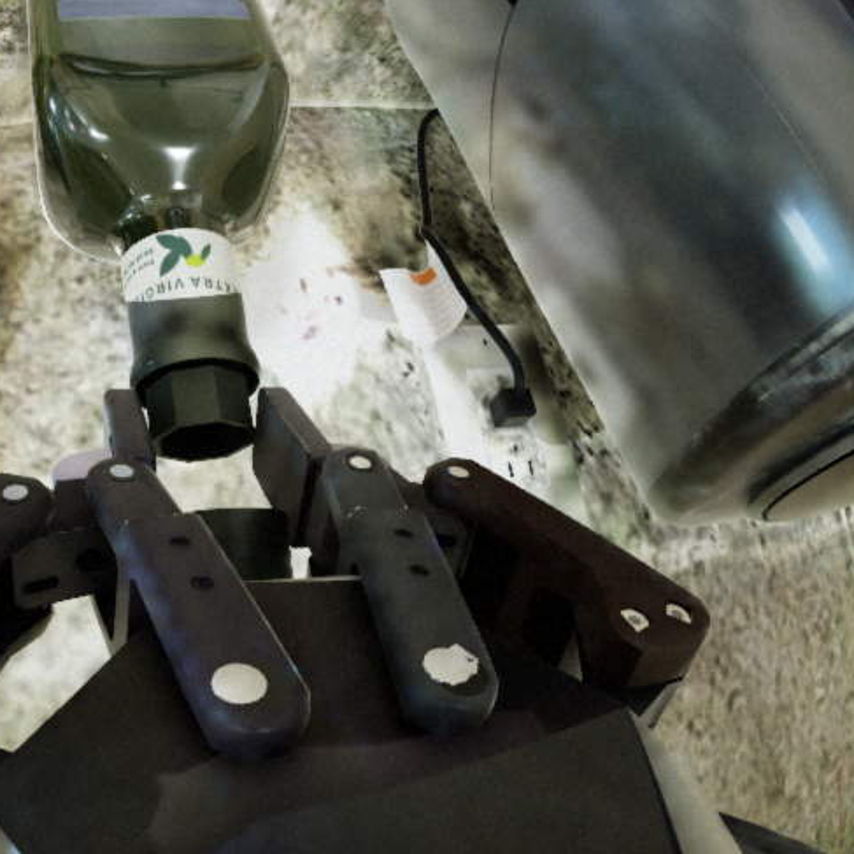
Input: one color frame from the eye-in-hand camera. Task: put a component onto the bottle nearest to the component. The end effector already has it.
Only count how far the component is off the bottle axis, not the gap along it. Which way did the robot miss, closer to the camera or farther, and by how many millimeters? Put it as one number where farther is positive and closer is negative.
-11.9 mm
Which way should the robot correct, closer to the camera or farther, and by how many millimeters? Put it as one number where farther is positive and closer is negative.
+11.9 mm
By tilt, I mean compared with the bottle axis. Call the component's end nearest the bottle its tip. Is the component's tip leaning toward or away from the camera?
It's leaning toward the camera.
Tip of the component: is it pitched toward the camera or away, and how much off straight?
Toward, 8°
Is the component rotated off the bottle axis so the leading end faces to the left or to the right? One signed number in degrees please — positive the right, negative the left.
2
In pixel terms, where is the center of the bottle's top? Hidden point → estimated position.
[203, 442]
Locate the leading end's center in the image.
[214, 521]
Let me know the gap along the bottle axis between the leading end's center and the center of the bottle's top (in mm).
22.8 mm
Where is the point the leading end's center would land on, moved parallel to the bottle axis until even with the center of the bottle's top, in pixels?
[202, 421]
